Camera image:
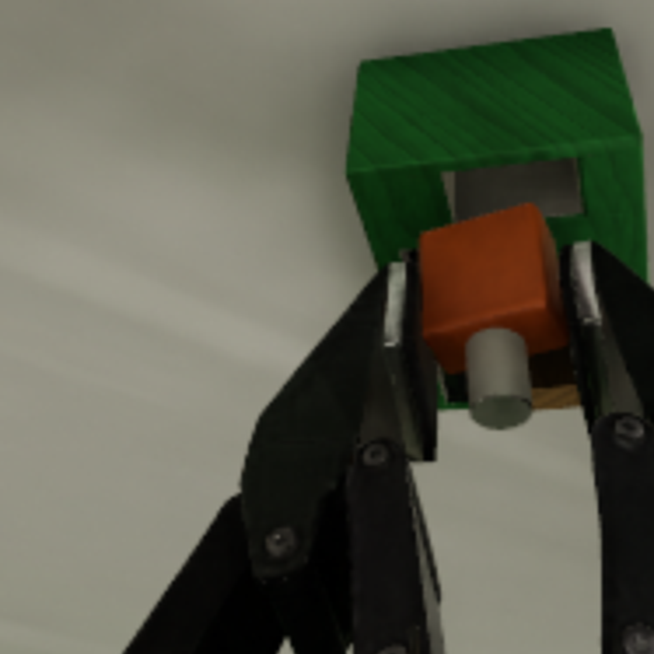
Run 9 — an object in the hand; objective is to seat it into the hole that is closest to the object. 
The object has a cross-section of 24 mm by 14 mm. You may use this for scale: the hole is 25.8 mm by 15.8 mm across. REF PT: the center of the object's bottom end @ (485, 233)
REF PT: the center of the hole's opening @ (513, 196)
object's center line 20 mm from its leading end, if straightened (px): (490, 326)
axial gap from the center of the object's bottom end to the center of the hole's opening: 5.7 mm
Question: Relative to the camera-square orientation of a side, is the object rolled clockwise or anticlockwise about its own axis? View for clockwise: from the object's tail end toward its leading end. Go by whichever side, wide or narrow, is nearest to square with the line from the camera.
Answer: anticlockwise
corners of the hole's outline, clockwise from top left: (439, 174), (578, 158), (585, 217), (453, 231)
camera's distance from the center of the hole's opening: 16.4 cm
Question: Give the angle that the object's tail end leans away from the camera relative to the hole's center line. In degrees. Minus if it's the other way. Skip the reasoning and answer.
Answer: -1
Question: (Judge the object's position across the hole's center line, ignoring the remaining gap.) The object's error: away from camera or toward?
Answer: Away from the camera.
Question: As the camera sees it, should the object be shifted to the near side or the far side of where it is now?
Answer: the near side
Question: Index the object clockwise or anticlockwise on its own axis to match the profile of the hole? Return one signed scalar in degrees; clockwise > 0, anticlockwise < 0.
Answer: 12
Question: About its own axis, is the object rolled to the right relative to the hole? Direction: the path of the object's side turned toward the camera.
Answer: no
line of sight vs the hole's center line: 48°
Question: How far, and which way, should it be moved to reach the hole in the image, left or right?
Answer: 5.9 mm right
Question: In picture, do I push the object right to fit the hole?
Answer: Yes
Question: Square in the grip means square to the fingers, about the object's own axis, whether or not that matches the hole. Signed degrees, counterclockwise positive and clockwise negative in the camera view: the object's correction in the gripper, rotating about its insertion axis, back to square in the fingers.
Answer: -13°
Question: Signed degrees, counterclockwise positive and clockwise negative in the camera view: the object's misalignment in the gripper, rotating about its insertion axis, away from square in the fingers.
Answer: 13°
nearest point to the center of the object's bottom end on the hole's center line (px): (515, 219)
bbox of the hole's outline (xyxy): [439, 158, 585, 231]
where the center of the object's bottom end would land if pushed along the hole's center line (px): (484, 210)
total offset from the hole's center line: 7.0 mm
